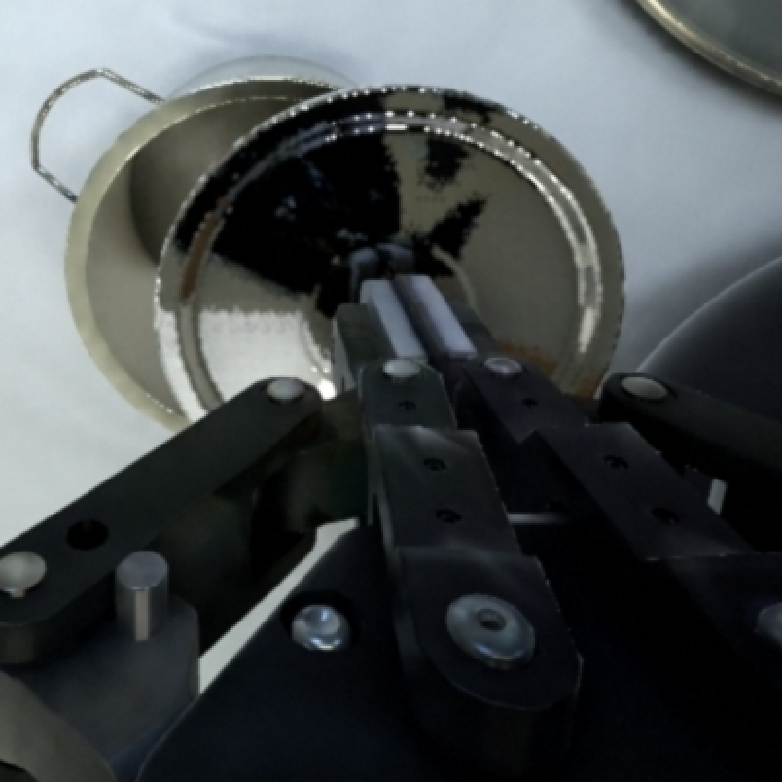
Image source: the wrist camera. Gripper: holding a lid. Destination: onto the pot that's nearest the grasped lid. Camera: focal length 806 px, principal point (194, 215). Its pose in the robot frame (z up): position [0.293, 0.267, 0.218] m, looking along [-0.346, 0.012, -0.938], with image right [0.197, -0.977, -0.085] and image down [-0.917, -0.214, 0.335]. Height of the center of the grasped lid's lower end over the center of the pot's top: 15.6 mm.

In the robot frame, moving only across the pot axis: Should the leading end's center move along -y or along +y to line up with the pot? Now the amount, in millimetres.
+y, 25 mm
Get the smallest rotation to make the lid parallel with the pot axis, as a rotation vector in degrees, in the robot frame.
[-2, -2, 0]
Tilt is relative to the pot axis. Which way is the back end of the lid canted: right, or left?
It's canted right.
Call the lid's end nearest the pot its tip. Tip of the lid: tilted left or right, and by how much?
Left by 3°
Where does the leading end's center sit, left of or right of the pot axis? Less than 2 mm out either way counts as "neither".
Right
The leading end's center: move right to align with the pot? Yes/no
No
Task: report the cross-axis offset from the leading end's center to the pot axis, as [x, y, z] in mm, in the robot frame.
[-5.7, 24.7, 0.0]
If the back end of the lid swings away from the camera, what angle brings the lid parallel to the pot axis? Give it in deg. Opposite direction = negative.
1
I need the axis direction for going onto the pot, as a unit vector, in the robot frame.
[0.00, 0.00, -1.00]
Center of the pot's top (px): (267, 282)
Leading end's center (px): (383, 313)
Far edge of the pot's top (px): (297, 456)
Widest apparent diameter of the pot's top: 414 px
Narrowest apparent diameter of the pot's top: 381 px
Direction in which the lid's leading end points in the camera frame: [0.04, -0.31, 0.95]
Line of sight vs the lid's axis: 27°
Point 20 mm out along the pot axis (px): (267, 321)
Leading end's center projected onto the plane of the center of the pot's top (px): (374, 284)
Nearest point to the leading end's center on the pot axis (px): (267, 312)
